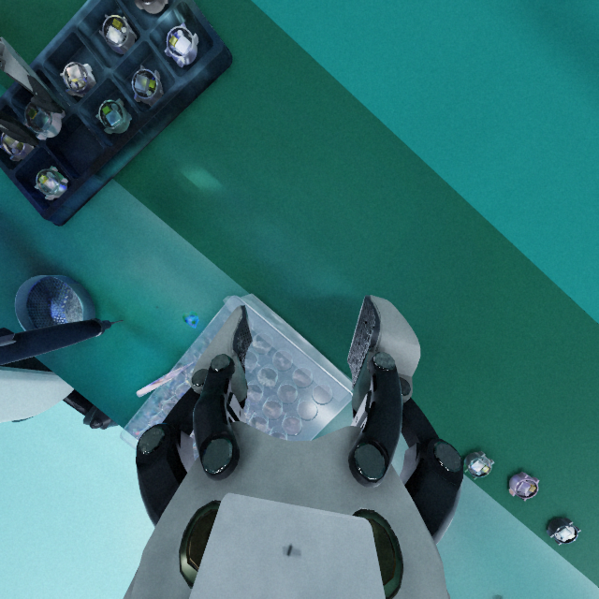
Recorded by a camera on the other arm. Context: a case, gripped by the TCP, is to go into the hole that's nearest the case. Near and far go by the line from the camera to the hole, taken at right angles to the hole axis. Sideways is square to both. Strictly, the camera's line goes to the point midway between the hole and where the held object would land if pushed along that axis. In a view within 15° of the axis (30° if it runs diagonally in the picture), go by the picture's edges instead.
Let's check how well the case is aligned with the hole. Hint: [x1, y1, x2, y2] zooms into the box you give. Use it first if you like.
[0, 60, 150, 210]
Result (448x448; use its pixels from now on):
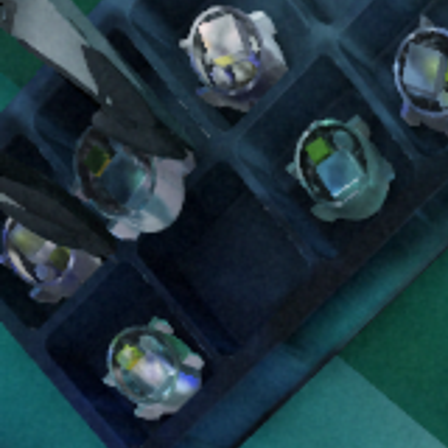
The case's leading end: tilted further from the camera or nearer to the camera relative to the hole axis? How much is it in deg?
0°
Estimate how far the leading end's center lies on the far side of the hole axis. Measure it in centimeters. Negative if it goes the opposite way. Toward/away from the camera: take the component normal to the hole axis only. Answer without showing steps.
1.34
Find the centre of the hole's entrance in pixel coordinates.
x=224, y=260
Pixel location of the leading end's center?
x=146, y=187
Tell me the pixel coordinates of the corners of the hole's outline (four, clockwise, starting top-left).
x=222, y=154, x=316, y=272, x=226, y=361, x=132, y=247
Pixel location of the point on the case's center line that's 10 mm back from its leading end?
x=113, y=168
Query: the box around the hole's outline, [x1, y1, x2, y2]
[132, 154, 316, 361]
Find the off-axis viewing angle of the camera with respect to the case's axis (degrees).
56°
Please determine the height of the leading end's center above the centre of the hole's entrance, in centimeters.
2.05 cm
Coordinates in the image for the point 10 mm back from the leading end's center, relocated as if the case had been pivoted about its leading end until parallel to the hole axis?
x=113, y=168
